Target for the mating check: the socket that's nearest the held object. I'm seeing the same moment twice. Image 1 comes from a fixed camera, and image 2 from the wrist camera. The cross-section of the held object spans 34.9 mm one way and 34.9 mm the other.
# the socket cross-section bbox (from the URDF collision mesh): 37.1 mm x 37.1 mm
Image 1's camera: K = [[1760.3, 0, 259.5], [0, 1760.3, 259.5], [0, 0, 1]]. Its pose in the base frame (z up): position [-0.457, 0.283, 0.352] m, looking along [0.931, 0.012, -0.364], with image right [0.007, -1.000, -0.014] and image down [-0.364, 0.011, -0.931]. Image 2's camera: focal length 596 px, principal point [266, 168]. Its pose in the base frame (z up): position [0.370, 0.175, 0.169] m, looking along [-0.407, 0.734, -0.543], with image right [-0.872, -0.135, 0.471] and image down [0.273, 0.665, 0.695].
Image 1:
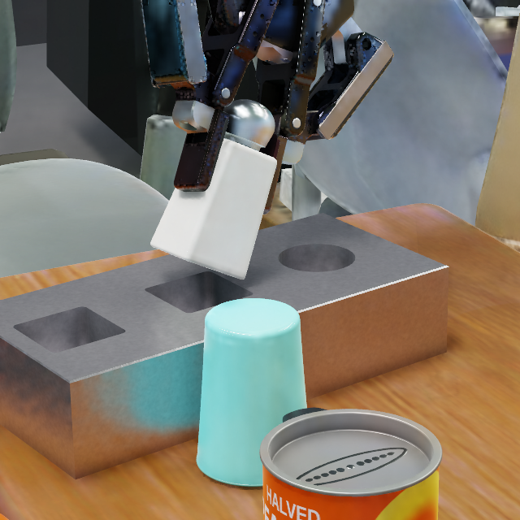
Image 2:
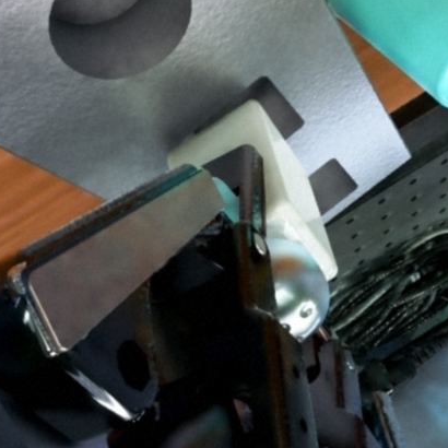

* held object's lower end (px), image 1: [196, 263]
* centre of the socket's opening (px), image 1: [198, 291]
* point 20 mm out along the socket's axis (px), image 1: [197, 250]
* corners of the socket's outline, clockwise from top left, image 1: [142, 289], [208, 270], [255, 294], [188, 314]
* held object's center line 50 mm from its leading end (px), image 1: [233, 161]
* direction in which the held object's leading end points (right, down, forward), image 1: [-0.34, 0.94, 0.01]
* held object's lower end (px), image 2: [238, 163]
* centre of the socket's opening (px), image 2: [245, 133]
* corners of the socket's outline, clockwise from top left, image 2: [175, 145], [264, 73], [306, 123], [229, 185]
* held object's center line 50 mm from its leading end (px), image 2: [262, 251]
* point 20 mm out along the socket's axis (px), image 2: [272, 174]
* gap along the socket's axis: 10.9 mm
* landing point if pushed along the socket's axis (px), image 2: [224, 142]
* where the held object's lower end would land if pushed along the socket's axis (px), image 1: [197, 284]

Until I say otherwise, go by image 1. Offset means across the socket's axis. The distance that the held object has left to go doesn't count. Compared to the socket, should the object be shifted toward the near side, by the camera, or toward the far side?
Toward the near side, 8.2 mm.

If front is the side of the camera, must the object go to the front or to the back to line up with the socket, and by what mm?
To the front, 8.2 mm.

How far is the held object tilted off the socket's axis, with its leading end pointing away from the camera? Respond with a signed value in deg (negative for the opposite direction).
-20

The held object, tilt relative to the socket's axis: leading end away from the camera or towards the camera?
towards

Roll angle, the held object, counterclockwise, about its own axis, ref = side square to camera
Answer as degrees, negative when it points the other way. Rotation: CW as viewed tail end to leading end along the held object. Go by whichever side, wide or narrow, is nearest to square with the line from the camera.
34

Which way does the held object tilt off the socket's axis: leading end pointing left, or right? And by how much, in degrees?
left, 22 degrees

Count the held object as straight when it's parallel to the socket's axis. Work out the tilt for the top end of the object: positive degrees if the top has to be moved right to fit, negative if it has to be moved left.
-22°

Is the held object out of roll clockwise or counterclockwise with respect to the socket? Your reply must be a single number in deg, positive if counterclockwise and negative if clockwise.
-4
